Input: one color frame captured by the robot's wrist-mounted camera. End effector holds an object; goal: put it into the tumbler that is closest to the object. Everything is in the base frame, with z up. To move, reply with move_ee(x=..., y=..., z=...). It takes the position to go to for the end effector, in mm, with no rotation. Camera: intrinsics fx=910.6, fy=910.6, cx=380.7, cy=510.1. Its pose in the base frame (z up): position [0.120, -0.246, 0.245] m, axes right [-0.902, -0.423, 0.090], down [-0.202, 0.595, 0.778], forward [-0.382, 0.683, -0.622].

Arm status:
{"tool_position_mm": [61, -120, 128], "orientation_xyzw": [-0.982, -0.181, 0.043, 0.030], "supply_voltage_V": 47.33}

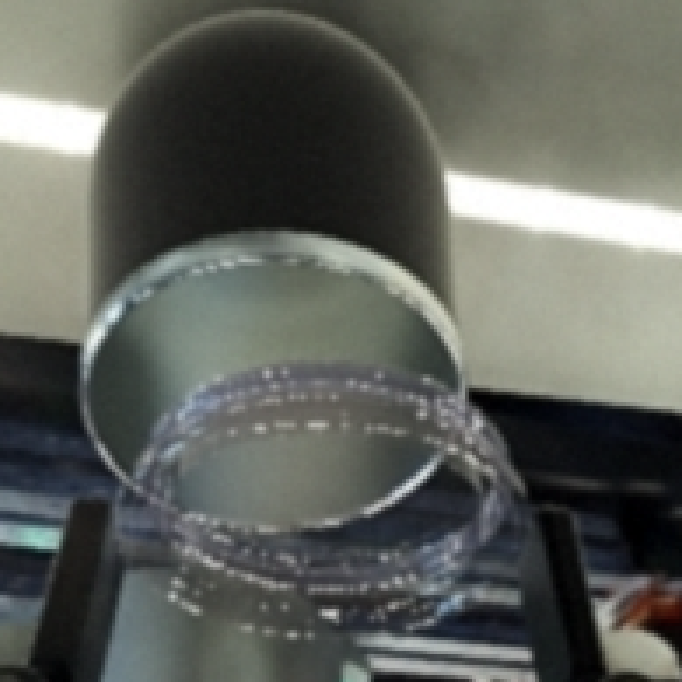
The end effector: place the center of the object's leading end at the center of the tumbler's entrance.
move_ee(x=71, y=-120, z=114)
